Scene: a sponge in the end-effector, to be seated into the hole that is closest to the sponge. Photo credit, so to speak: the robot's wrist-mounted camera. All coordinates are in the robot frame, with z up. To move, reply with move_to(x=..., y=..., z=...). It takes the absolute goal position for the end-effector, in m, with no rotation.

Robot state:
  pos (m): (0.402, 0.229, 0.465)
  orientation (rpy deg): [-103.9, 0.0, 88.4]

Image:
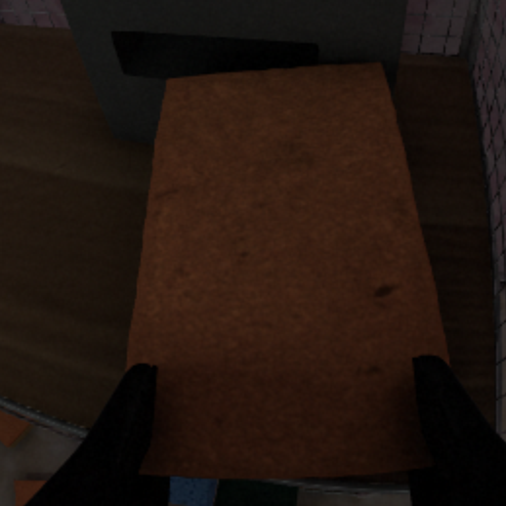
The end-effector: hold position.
move_to(x=0.402, y=0.229, z=0.465)
